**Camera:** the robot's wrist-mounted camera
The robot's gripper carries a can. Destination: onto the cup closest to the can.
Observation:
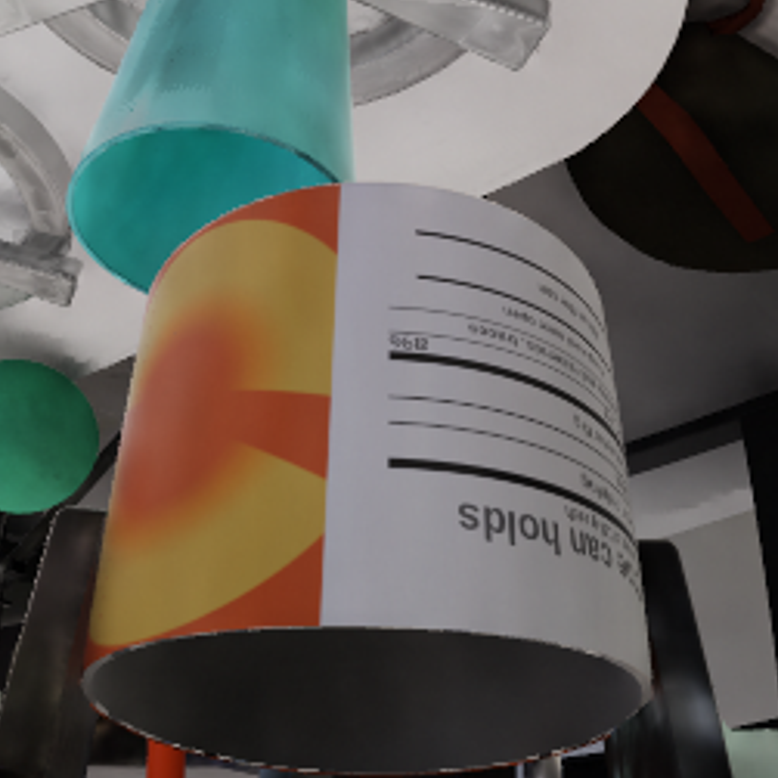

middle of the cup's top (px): (211,229)
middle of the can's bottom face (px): (373,338)
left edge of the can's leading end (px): (146,317)
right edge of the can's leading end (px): (592,354)
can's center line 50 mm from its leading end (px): (366,680)
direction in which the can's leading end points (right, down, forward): [0.05, -0.72, 0.69]
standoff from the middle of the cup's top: 23.7 mm
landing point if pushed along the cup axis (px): (378,210)
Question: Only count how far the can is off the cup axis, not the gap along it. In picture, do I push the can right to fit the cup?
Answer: No
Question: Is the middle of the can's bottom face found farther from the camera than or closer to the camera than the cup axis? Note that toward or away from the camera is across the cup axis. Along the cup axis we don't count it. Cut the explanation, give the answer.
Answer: closer
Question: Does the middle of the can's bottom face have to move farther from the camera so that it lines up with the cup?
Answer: yes
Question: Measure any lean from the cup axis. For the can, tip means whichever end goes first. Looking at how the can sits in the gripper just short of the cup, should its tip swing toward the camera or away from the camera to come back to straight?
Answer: Its tip should swing 4° toward the camera.
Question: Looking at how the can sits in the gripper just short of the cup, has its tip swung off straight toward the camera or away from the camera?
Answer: Its tip has swung 4° away from the camera.
